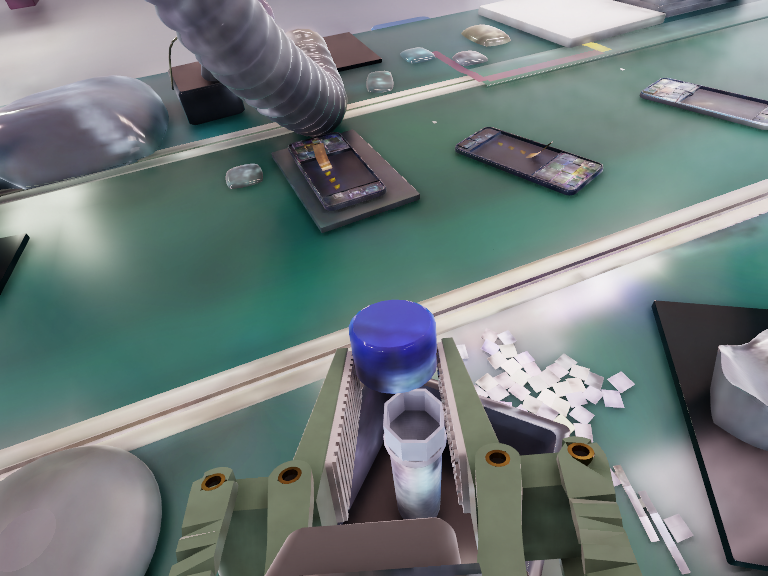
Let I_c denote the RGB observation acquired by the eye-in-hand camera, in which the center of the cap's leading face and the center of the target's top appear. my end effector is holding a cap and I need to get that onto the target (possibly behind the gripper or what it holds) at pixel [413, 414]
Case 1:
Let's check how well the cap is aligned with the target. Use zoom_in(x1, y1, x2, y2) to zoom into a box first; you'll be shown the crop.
zoom_in(320, 260, 530, 470)
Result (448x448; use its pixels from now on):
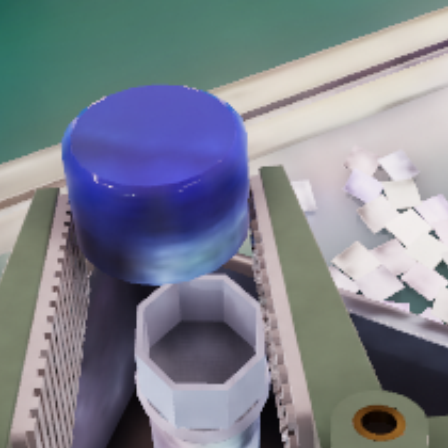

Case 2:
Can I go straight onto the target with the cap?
Not yet. Swing the cap's top 12° to the near side, pivoting on its lower end. Move the cap 6.0 mm right and 7.5 mm to the near side. Then slide it straight on.

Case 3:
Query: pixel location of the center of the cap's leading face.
(162, 220)

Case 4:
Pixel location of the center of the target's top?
(199, 329)

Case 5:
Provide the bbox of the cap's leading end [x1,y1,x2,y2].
[74, 164, 249, 284]

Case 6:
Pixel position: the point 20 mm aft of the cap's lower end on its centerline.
(153, 138)

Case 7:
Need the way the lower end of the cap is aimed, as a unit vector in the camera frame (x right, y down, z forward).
[0.09, 0.84, 0.54]

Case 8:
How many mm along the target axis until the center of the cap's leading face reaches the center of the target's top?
29.4 mm

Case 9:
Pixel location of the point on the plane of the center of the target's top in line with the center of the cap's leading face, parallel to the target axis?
(169, 300)

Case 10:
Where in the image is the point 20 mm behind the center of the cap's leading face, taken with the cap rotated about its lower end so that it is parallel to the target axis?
(155, 154)
